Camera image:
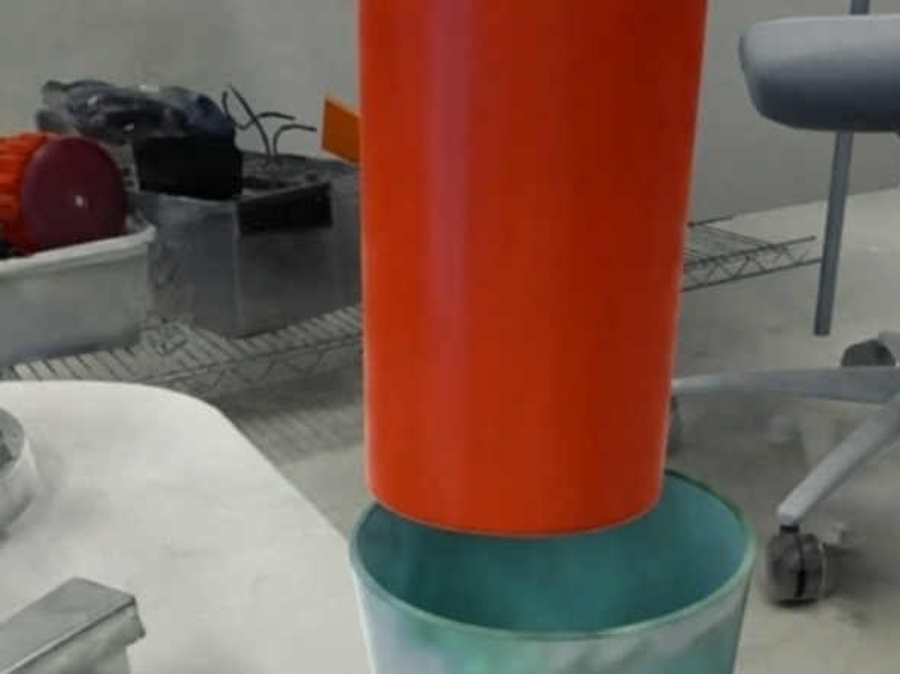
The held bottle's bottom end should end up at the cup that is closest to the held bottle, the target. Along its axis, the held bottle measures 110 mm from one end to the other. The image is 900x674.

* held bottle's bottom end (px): x=513, y=488
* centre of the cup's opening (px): x=550, y=530
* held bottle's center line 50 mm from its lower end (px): x=531, y=10
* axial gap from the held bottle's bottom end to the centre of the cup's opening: 5 mm
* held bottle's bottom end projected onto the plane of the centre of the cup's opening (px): x=513, y=523
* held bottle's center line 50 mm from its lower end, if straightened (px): x=502, y=10

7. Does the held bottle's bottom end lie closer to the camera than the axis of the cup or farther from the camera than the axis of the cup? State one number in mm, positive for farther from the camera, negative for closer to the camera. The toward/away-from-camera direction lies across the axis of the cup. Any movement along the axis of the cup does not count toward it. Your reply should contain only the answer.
2

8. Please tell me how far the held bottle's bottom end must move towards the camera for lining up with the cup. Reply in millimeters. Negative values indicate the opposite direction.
2

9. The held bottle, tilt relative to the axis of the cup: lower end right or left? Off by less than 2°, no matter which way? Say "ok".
left

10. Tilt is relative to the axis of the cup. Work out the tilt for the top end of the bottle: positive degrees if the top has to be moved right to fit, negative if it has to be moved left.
-3°

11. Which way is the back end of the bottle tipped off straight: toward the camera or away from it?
The back end is tipped away from the camera.
